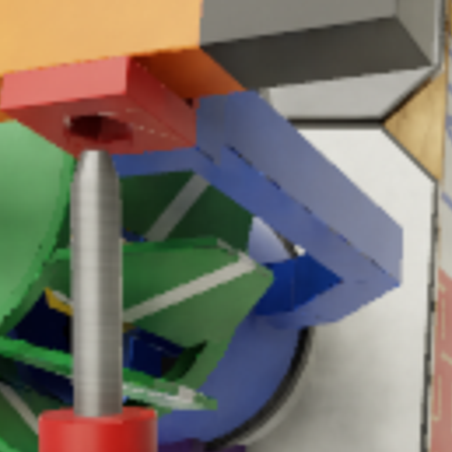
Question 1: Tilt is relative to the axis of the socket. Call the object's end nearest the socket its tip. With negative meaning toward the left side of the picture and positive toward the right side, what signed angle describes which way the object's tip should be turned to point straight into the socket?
+7°

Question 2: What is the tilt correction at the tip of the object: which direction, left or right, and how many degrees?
Right, 7°

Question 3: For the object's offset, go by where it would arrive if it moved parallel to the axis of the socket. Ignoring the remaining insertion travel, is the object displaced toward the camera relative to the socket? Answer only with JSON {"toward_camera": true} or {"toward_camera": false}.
{"toward_camera": true}

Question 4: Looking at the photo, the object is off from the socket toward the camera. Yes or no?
Yes

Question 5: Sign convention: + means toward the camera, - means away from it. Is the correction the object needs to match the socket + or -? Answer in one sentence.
The correction is -.

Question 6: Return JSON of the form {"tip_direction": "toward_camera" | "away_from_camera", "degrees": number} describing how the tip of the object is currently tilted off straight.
{"tip_direction": "toward_camera", "degrees": 15}
